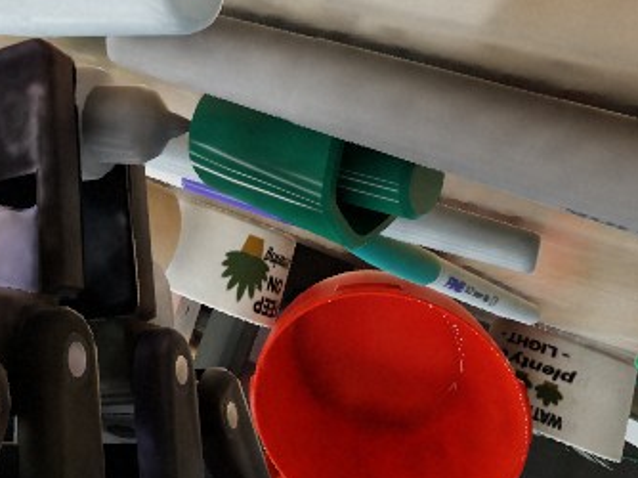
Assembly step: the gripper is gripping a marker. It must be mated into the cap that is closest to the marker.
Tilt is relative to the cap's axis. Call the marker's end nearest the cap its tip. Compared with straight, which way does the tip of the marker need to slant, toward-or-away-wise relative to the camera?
Toward the camera
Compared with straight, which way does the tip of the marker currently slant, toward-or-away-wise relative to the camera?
Away from the camera
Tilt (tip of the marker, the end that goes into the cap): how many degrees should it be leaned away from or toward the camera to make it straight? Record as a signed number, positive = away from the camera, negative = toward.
-15.9°
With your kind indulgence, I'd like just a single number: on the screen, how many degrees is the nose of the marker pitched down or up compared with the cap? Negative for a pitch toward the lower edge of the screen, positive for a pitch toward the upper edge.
+10.8°
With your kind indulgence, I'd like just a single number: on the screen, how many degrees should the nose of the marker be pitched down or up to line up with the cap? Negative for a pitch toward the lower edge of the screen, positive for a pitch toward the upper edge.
-10.8°
